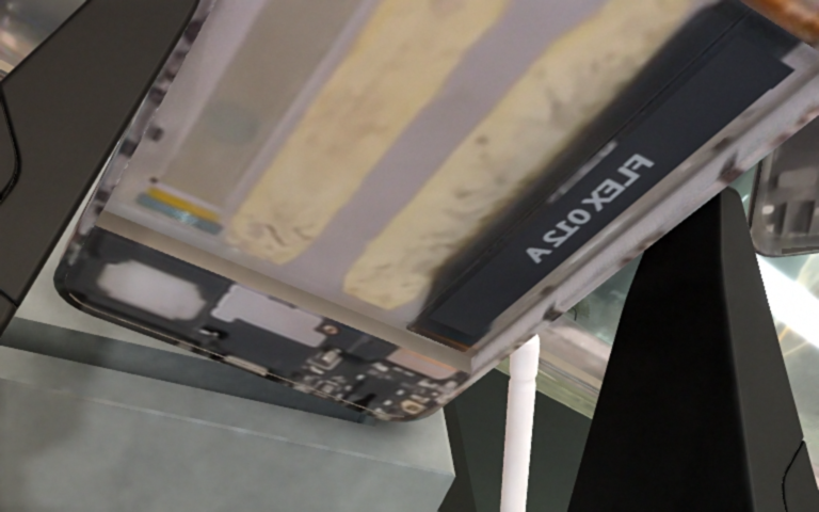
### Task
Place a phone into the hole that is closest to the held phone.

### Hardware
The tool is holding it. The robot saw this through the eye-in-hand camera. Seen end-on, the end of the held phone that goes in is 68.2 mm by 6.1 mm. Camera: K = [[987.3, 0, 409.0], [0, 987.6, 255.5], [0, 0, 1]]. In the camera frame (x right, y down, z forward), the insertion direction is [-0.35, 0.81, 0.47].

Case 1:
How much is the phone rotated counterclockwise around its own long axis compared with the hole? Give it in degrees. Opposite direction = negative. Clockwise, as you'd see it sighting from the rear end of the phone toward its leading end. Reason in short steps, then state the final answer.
Across its leading end, its midline runs from [67, 291] to [394, 411]
Matched to the hole, that would run from [66, 293] to [394, 409]
So it's rolled about 1° clockwise
Answer: -1
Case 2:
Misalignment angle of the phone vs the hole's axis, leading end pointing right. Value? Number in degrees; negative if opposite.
-12
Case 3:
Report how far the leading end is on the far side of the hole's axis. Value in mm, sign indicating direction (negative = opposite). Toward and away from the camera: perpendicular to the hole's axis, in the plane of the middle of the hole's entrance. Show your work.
Leading end at [241, 355], hole at [183, 369]
Gap along the axis ≈ 6.4 mm
Pushed straight in, it lands at [231, 382]
Its miss has a component of 1.5 px farther from the camera
Scale that way ≈ 3.67 px/mm
Offset = 1.5 / 3.67 = 0.4 mm
Answer: +0.4
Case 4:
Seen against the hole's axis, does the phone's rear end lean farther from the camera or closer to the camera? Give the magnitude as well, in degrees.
19° closer
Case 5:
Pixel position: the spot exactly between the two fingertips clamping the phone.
[466, 69]
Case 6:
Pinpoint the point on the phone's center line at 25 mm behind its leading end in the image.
[305, 281]
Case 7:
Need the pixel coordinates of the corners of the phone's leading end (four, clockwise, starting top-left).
[72, 276], [396, 397], [393, 426], [61, 305]
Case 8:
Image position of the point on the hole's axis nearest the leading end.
[192, 341]
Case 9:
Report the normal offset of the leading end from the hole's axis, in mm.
8.6
